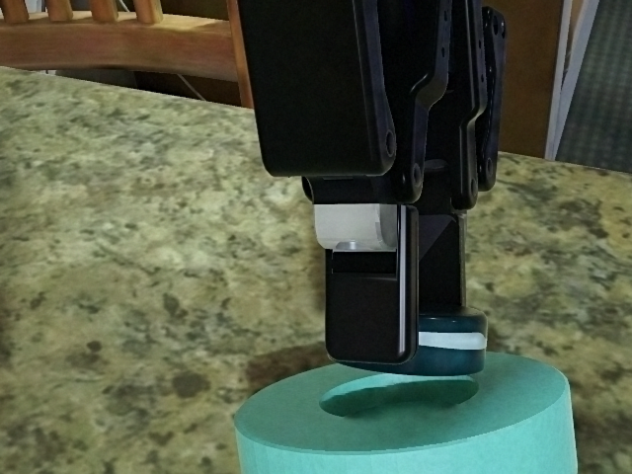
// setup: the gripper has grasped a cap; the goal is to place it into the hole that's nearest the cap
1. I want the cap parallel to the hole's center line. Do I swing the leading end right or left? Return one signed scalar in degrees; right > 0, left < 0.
11

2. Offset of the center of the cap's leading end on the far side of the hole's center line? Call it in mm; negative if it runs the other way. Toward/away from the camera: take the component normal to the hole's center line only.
-0.9

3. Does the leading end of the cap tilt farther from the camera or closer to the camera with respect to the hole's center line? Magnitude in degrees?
5° closer

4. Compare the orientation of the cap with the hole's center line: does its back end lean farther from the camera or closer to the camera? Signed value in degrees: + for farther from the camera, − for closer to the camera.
5

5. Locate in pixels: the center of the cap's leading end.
(405, 361)

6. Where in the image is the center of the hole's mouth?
(398, 393)

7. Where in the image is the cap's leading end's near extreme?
(409, 375)

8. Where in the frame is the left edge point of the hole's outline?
(318, 401)

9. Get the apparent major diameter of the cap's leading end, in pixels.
157

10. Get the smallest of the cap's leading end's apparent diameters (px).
25

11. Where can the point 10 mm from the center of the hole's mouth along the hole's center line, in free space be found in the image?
(393, 355)

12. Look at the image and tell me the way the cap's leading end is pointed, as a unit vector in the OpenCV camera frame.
[-0.06, 1.00, 0.03]

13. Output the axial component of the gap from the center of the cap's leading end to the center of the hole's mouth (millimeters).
8.3

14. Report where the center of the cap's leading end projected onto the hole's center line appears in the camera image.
(394, 362)

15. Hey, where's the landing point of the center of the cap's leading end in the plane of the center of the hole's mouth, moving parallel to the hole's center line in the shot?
(409, 392)
